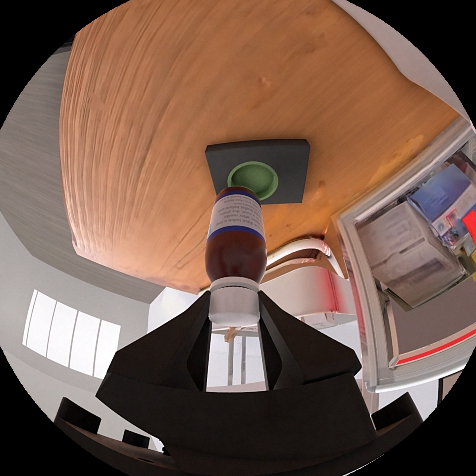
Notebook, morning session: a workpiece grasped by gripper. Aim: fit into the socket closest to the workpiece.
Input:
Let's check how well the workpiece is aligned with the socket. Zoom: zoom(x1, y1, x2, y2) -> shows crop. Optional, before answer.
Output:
zoom(50, 130, 320, 400)
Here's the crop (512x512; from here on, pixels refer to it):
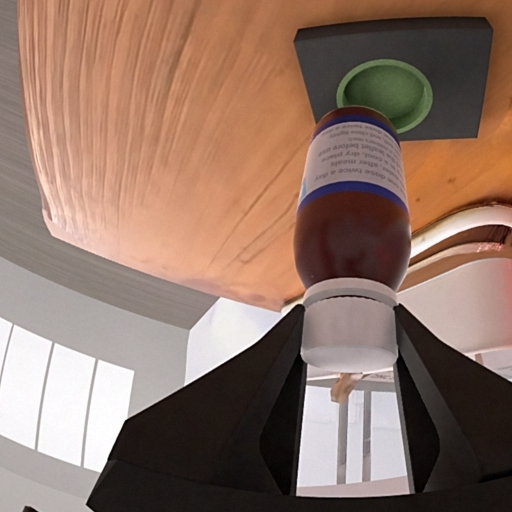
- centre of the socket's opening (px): (384, 100)
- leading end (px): (355, 139)
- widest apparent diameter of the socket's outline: 84 px
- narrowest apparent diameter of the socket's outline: 66 px
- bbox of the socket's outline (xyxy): [342, 64, 426, 131]
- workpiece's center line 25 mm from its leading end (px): (354, 171)
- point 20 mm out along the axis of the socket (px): (386, 123)
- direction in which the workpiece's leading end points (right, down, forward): [0.01, -0.72, 0.69]
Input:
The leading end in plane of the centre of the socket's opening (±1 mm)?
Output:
no
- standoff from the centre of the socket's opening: 30 mm
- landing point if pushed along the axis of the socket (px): (356, 104)
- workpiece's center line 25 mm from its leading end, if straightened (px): (353, 176)
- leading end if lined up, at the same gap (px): (386, 135)
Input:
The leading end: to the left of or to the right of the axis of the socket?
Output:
left
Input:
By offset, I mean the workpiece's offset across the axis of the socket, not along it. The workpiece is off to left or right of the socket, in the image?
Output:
Left
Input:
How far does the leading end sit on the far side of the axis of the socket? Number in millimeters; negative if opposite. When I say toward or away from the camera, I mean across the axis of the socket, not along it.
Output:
3
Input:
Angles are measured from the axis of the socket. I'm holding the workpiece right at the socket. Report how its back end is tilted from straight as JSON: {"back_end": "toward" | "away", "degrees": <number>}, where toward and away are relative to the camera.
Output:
{"back_end": "toward", "degrees": 8}
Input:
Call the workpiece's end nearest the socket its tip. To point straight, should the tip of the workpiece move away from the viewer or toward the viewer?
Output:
toward
